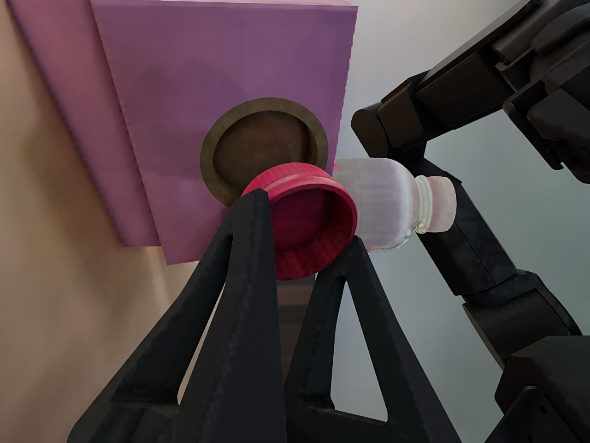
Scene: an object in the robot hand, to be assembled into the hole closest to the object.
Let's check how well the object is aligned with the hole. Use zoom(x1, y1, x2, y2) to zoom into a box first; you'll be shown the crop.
zoom(140, 70, 350, 280)
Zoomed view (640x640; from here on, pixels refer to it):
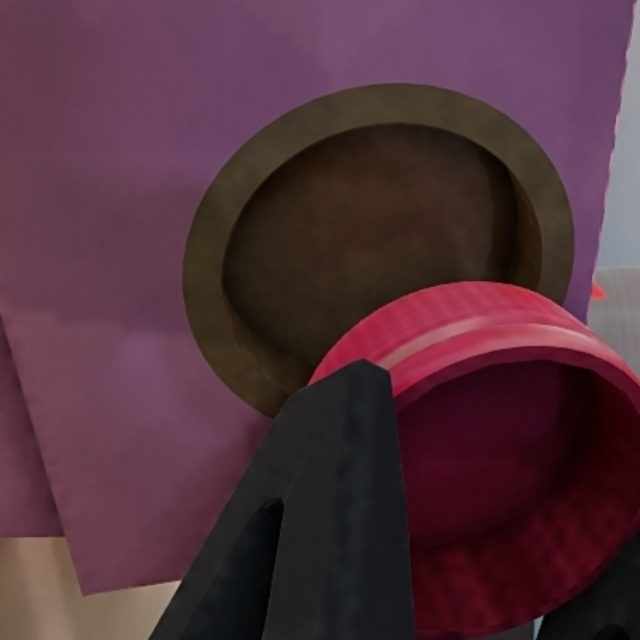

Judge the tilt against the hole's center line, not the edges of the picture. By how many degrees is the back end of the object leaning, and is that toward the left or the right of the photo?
4°, toward the right.

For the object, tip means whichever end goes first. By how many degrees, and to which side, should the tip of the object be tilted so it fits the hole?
4° to the right

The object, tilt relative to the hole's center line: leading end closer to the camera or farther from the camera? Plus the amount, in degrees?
farther, 2°

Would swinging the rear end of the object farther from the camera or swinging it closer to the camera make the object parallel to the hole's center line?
farther

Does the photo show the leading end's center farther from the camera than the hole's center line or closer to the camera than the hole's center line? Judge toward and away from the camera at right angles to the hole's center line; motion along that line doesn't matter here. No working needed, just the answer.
farther

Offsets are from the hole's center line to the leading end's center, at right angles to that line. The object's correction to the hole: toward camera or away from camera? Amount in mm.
Toward camera, 10 mm.
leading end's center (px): [447, 420]
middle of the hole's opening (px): [388, 282]
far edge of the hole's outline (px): [437, 398]
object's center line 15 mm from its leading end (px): [489, 493]
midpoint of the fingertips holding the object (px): [497, 454]
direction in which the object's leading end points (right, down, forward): [-0.33, -0.58, 0.75]
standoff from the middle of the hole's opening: 18 mm
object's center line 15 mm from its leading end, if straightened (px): [481, 500]
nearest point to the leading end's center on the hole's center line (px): [420, 359]
